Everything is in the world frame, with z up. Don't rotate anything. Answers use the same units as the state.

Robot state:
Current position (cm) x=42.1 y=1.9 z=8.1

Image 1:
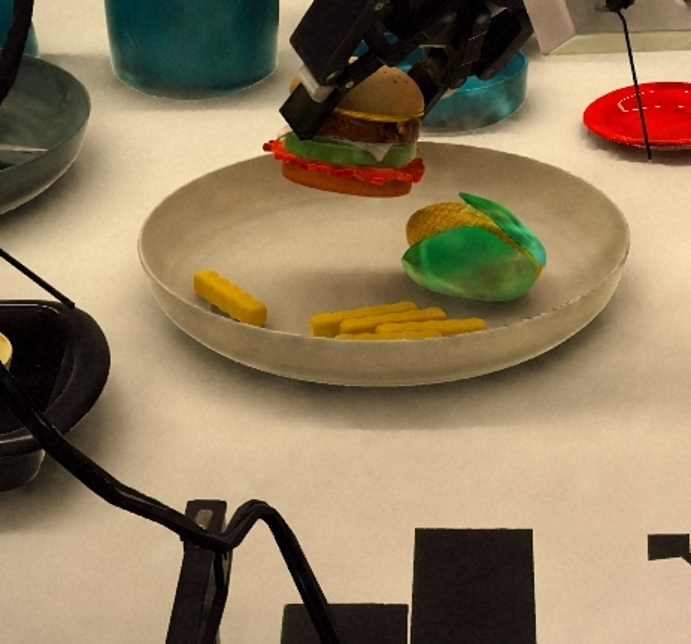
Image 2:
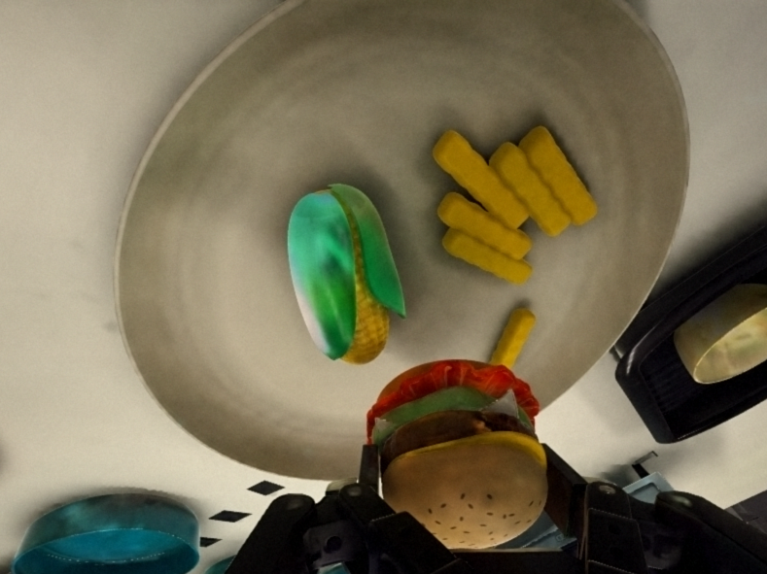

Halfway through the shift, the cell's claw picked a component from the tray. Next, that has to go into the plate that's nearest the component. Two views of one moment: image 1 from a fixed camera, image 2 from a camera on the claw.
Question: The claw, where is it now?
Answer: x=42.1 y=1.9 z=8.1
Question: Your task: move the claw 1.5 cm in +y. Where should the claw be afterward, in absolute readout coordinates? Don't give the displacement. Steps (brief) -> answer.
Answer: Now at x=42.1 y=1.9 z=8.1
Move by x=0.0 y=1.5 z=0.0
x: 42.1 + 0.0 = 42.1
y: 1.9 + 1.5 = 3.4
z: 8.1 + 0.0 = 8.1
Answer: x=42.1 y=3.4 z=8.1
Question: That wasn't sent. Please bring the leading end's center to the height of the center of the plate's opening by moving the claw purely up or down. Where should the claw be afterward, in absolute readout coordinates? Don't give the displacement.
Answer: x=42.1 y=1.9 z=6.0
